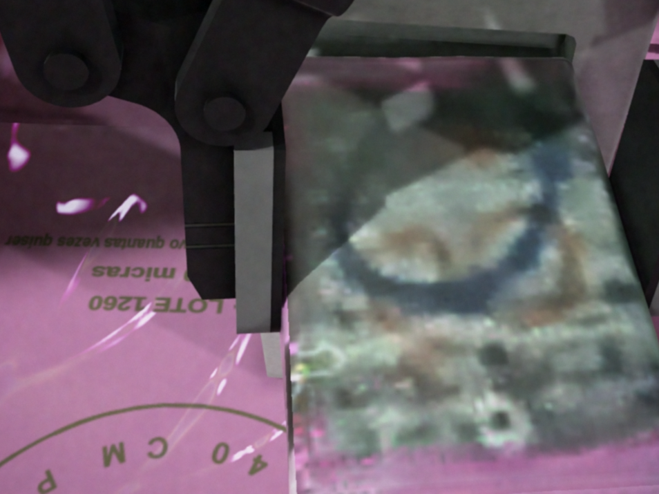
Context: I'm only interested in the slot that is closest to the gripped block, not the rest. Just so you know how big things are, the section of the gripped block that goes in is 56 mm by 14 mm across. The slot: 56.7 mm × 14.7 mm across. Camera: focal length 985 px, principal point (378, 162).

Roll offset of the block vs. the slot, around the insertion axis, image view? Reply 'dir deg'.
cw 5
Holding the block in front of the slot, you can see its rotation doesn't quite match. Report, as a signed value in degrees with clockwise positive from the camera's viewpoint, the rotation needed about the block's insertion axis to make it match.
-5 degrees
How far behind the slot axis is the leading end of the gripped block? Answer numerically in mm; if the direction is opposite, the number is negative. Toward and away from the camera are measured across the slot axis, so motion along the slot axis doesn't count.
1.5
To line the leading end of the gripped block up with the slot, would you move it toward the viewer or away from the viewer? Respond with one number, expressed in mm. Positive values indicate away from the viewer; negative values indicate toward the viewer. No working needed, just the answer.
-1.5
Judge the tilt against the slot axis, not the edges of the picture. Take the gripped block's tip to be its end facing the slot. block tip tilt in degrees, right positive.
-10
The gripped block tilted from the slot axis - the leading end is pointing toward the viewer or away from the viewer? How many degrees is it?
toward, 1°
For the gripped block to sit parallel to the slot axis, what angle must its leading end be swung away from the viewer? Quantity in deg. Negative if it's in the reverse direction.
1
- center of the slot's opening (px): (420, 53)
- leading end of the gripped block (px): (419, 76)
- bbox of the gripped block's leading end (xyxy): [269, 51, 571, 101]
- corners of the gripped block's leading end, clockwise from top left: (271, 51), (571, 52), (553, 99), (269, 101)
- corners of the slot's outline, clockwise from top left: (268, 14), (579, 34), (565, 89), (273, 70)
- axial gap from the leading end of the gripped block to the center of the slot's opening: 4.7 mm
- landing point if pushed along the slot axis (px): (420, 59)
